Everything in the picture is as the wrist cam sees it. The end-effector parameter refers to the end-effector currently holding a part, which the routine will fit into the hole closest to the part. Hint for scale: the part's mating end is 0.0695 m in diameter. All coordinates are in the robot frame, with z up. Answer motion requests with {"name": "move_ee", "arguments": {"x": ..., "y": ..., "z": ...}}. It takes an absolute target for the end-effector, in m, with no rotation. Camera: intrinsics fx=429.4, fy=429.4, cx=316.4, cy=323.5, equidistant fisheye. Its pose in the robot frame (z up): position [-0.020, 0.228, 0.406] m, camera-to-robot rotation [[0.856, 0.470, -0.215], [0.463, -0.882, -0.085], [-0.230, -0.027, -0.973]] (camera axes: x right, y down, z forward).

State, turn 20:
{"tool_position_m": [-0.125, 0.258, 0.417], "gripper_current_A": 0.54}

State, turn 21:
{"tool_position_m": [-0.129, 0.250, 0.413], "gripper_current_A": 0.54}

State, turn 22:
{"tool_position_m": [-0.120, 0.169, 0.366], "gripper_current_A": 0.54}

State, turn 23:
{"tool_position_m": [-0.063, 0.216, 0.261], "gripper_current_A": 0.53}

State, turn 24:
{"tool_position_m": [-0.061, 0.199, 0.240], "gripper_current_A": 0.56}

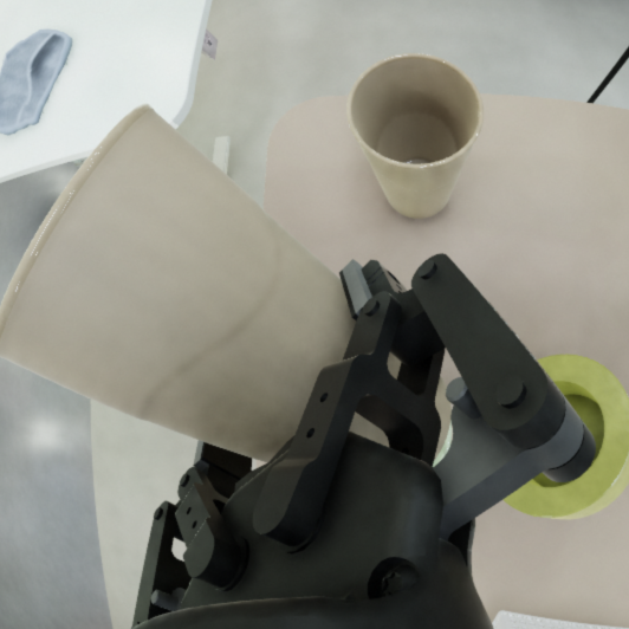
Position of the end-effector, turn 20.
[-0.125, 0.258, 0.417]
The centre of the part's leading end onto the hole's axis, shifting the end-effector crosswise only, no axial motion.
{"name": "move_ee", "arguments": {"x": -0.048, "y": 0.237, "z": 0.249}}
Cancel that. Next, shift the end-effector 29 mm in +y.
{"name": "move_ee", "arguments": {"x": -0.061, "y": 0.228, "z": 0.240}}
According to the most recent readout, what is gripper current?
0.56 A
